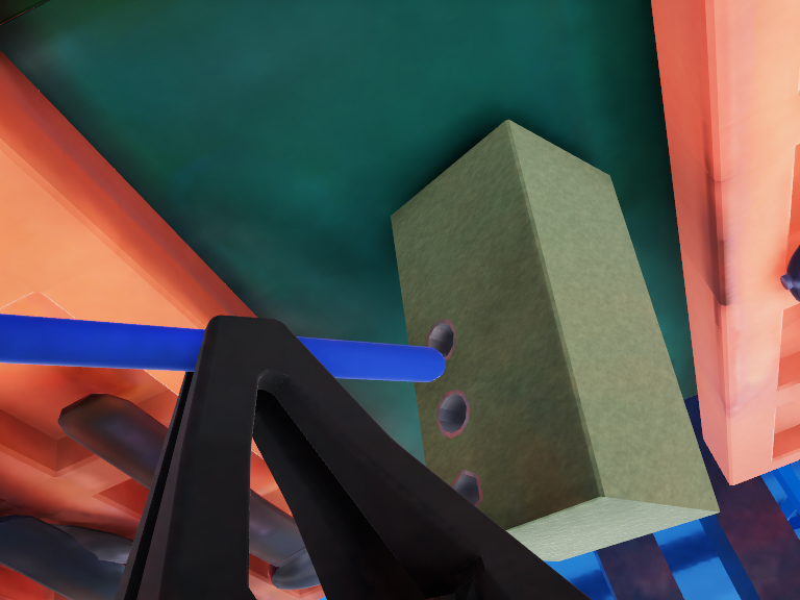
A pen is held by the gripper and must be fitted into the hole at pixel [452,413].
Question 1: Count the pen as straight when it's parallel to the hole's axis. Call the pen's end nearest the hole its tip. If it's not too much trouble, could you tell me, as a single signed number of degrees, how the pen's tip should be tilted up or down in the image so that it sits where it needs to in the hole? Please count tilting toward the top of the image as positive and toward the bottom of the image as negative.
-8°
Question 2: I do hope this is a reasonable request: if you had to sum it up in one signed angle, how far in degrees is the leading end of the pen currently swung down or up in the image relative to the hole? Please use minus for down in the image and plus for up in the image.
+8°
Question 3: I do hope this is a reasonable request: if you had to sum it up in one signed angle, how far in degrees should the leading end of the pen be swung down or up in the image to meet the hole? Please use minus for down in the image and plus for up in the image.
-8°
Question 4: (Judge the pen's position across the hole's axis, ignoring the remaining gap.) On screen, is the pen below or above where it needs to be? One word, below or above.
above
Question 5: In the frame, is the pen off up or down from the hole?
up
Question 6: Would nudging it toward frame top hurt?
Yes
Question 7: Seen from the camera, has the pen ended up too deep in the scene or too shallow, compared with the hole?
Too shallow
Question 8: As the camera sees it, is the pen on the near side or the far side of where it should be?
the near side
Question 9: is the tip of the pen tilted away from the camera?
no
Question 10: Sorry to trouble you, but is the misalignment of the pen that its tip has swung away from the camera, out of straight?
No
